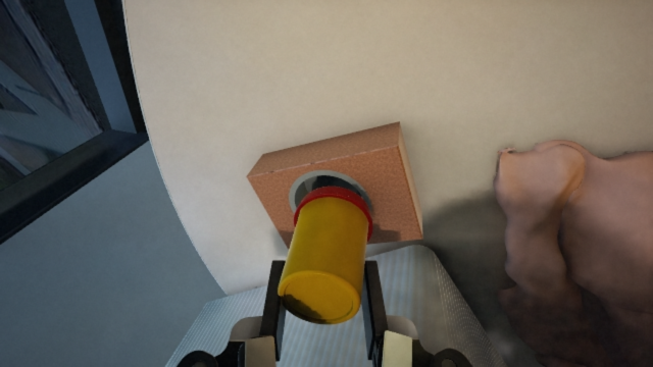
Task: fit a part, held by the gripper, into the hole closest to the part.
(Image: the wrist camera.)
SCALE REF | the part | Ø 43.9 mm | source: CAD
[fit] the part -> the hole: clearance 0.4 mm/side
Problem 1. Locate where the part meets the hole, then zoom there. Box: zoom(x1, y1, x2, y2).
zoom(180, 110, 420, 350)
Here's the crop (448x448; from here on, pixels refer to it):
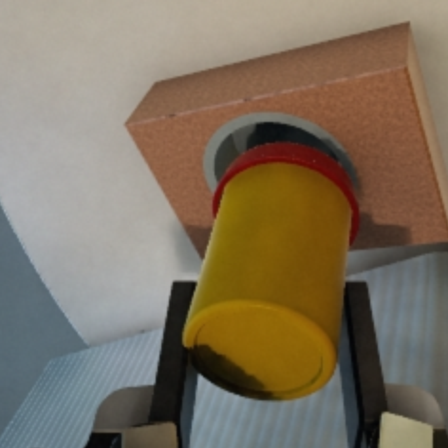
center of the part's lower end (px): (288, 197)
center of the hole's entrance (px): (278, 178)
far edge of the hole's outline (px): (265, 223)
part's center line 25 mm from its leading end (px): (277, 255)
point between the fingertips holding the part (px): (267, 300)
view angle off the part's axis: 40°
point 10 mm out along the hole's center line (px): (271, 197)
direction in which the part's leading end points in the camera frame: [0.15, -0.55, 0.82]
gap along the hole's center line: 13.2 mm
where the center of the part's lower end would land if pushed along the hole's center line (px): (296, 170)
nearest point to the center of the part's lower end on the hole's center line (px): (269, 204)
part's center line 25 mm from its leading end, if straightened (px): (271, 257)
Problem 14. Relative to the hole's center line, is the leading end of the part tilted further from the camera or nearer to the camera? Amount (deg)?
further, 3°
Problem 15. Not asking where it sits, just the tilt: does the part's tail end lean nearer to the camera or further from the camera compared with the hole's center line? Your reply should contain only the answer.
nearer
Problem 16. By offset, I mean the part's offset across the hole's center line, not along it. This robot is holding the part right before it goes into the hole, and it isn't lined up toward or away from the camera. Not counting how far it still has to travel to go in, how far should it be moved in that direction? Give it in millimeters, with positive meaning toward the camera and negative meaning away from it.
-5.4 mm
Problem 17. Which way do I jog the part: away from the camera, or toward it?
away
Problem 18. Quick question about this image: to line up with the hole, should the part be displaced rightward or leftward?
It should be displaced leftward.
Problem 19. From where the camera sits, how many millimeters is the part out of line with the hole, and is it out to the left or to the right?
4.9 mm, to the right
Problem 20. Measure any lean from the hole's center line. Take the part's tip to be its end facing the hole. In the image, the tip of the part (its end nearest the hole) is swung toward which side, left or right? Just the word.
left
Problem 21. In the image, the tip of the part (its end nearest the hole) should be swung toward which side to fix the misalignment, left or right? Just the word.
right
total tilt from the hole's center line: 4°
